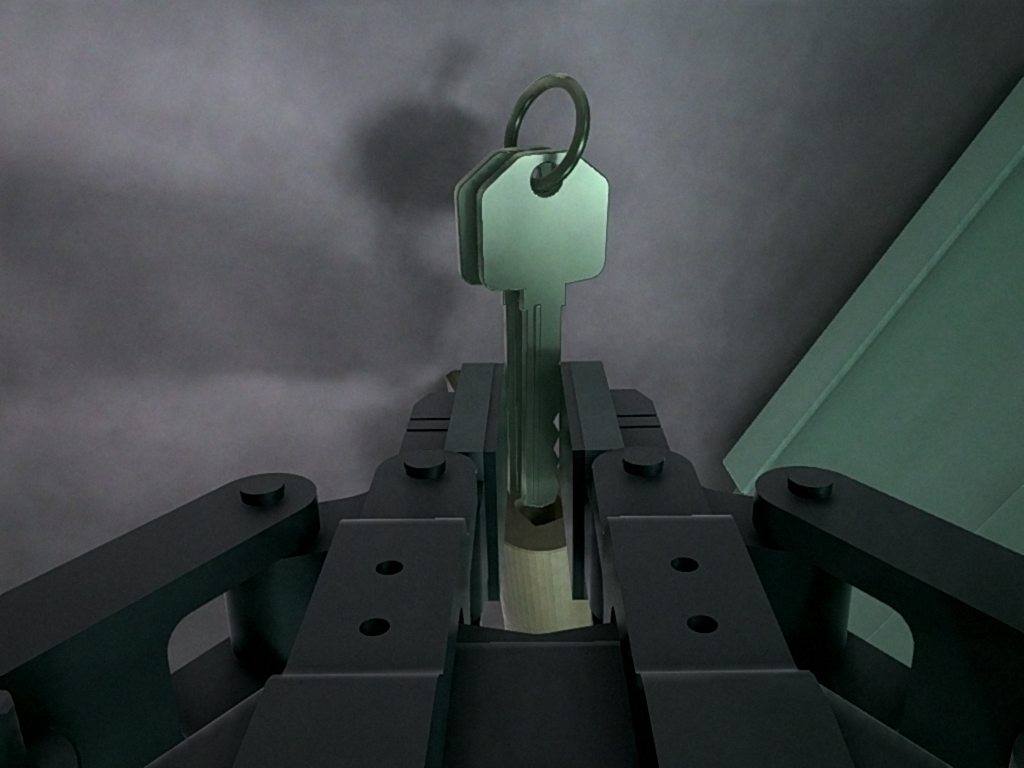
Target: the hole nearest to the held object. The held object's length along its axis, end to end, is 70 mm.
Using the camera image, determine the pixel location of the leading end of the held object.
[531, 499]
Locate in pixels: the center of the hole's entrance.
[542, 507]
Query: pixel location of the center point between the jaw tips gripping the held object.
[533, 435]
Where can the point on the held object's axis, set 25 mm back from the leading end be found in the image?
[531, 368]
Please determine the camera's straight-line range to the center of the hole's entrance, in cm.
17.2 cm
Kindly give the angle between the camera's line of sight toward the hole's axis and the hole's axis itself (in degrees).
40.1°
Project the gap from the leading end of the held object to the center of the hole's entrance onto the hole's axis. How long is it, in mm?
2 mm
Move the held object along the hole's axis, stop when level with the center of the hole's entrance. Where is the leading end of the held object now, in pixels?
[532, 507]
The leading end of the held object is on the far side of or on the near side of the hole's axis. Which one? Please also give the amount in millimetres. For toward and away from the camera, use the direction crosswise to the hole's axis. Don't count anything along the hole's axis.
0 mm
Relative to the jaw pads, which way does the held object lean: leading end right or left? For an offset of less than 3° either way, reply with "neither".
neither
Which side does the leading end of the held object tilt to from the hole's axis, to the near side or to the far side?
Near side
